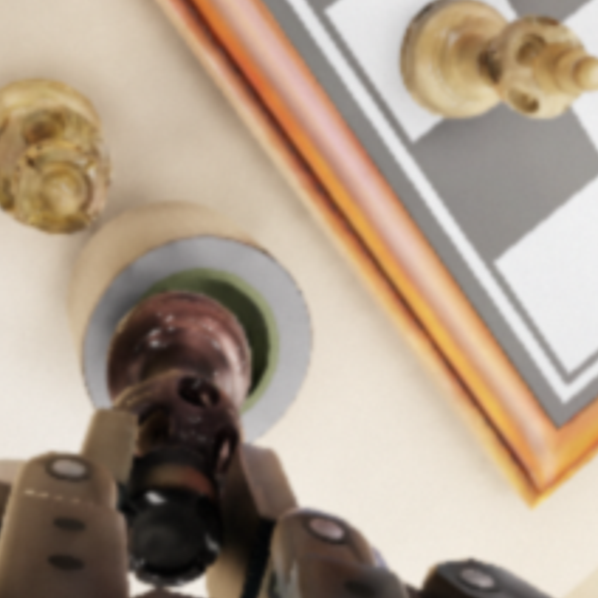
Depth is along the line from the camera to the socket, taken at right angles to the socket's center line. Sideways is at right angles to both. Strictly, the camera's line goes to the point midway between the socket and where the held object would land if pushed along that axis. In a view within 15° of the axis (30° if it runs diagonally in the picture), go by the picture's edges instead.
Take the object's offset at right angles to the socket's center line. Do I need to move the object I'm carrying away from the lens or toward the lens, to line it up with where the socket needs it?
I need to move it away from the lens.
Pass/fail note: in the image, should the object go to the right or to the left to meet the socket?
To the right
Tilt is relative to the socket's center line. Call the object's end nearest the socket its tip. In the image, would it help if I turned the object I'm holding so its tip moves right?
No
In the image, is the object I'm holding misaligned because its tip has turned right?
Yes
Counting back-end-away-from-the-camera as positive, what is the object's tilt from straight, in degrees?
-6 degrees
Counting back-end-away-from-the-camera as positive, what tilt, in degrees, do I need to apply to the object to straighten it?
6 degrees
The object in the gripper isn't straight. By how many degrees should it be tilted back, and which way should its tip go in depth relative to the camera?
6°, tip toward the camera
